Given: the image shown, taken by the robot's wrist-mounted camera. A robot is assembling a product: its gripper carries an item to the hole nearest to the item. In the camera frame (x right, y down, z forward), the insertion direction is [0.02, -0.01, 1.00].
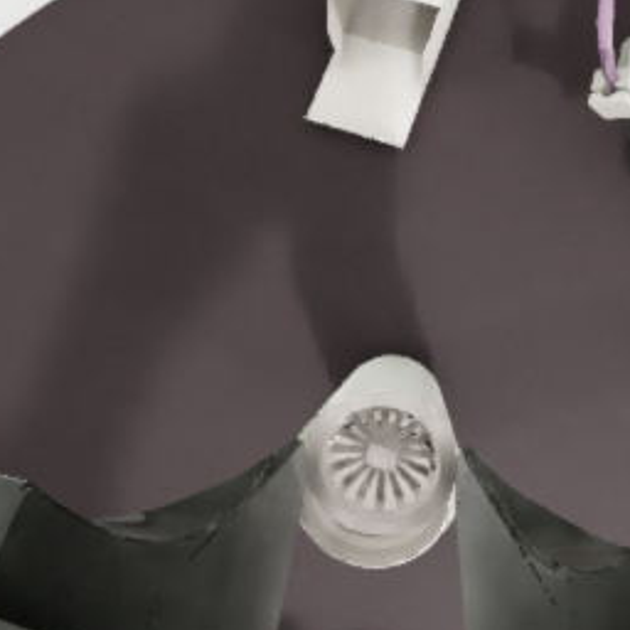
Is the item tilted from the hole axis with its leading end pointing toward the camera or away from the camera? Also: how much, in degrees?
0.8 degrees away
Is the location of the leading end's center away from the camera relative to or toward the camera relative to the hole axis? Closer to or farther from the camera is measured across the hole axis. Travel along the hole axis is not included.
toward
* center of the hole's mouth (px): (371,497)
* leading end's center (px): (383,450)
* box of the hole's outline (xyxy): [296, 424, 447, 564]
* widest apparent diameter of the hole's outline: 152 px
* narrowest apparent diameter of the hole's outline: 139 px
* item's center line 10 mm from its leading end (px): (381,458)
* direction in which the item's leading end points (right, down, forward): [0.02, 0.00, 1.00]
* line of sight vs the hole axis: 20.5 degrees
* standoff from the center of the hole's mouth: 0.5 mm
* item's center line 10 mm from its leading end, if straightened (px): (381,459)
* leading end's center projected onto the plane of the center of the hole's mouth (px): (383,449)
